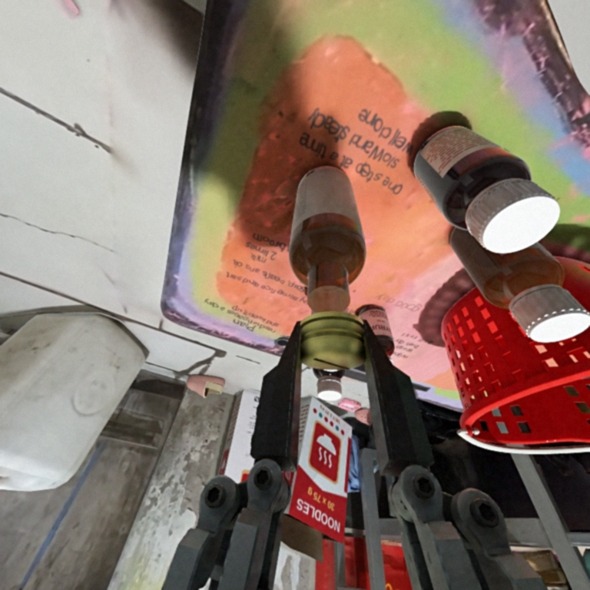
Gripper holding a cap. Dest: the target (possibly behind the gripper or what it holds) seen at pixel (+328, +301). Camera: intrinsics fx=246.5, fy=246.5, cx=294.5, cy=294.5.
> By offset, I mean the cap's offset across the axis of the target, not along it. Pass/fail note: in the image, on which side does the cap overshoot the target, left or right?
Right
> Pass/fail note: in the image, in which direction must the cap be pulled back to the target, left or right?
Left
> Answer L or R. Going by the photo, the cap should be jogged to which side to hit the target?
L
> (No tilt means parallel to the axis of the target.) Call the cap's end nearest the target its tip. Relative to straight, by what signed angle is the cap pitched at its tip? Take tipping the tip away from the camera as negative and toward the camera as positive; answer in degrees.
+14°
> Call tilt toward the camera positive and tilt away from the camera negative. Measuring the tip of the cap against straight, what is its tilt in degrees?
+14°
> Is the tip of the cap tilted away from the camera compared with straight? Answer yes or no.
no
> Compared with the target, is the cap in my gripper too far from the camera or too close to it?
It's too far from the camera.
